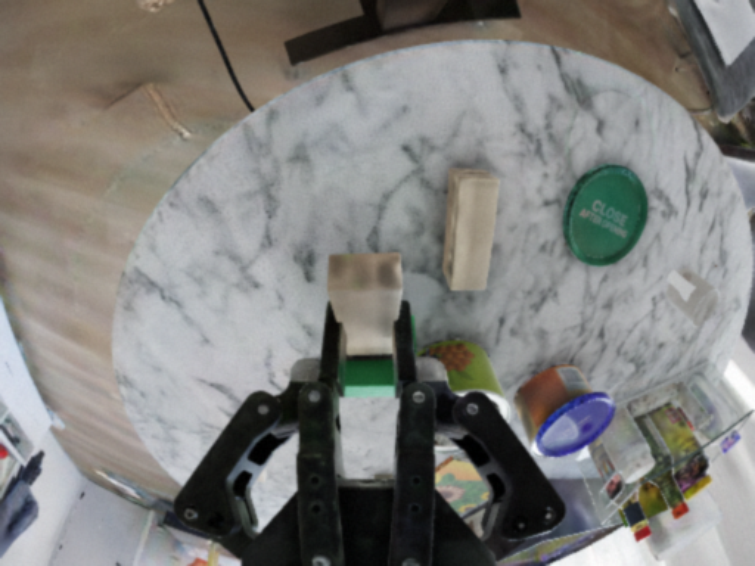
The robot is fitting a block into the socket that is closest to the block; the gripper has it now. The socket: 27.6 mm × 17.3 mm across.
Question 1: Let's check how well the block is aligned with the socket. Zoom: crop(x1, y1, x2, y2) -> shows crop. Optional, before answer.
crop(290, 220, 440, 370)
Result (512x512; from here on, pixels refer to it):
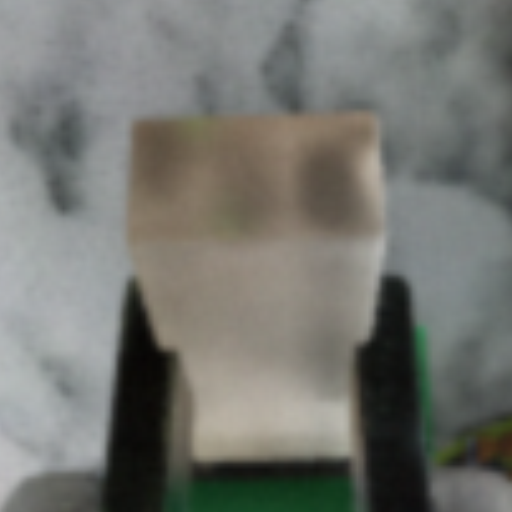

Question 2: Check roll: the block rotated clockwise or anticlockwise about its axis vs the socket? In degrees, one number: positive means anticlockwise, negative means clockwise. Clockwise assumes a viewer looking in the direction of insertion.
1

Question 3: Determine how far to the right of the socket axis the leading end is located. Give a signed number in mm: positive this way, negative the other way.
-2.3

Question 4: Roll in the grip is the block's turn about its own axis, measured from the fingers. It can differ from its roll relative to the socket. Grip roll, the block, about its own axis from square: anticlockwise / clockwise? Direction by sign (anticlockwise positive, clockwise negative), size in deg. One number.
1

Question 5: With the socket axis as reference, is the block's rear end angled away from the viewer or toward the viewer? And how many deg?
away, 3 degrees

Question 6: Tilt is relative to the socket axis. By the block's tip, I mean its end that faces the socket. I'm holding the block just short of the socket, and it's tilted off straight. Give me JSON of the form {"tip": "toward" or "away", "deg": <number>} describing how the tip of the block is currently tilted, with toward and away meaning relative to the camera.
{"tip": "toward", "deg": 3}

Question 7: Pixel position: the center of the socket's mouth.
(286, 416)

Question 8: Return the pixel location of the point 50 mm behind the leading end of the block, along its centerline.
(262, 283)

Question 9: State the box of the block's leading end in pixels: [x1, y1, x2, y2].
[193, 371, 353, 463]

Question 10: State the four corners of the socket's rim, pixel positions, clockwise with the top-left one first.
(200, 366), (371, 363), (375, 466), (199, 470)

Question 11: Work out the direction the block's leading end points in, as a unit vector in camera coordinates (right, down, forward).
[0.00, 0.48, 0.88]

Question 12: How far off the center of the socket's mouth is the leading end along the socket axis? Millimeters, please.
Unclear from this far: probably 0 to 17 mm. A closer look would settle it.

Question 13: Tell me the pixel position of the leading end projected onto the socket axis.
(286, 415)

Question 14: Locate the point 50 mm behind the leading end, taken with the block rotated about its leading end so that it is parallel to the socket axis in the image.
(261, 302)

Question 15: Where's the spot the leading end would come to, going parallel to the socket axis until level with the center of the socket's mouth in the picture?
(272, 418)
